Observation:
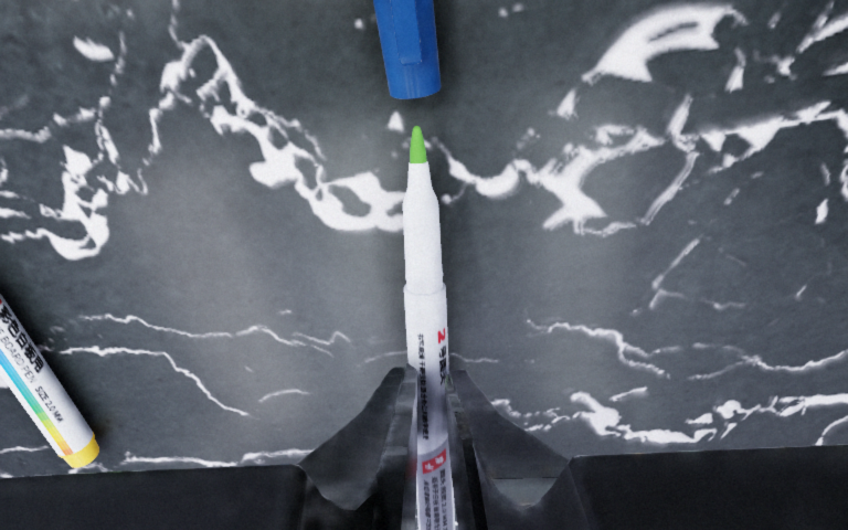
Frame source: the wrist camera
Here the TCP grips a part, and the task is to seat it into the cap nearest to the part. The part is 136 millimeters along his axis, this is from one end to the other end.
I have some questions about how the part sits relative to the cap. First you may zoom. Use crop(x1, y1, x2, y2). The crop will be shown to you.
crop(320, 60, 550, 290)
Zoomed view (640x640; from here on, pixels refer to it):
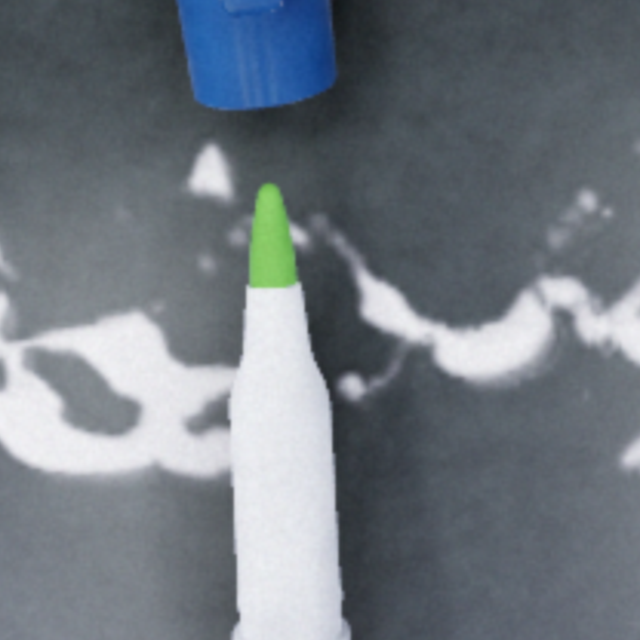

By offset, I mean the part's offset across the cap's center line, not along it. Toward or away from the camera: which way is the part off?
Toward the camera

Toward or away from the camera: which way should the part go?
Away from the camera

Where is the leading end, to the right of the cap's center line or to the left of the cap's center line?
Left

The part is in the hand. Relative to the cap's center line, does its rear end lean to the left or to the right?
Left

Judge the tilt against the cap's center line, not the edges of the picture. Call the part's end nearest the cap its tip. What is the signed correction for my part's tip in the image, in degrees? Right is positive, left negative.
-5°

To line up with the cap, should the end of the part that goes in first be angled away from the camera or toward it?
toward

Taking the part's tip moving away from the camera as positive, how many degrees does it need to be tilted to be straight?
-10°
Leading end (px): (268, 183)
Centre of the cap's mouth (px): (265, 87)
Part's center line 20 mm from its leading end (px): (281, 436)
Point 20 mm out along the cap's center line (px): (298, 330)
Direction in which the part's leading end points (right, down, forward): [-0.05, -0.92, -0.38]
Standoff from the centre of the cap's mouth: 6 mm
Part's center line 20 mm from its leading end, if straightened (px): (301, 417)
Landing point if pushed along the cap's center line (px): (257, 101)
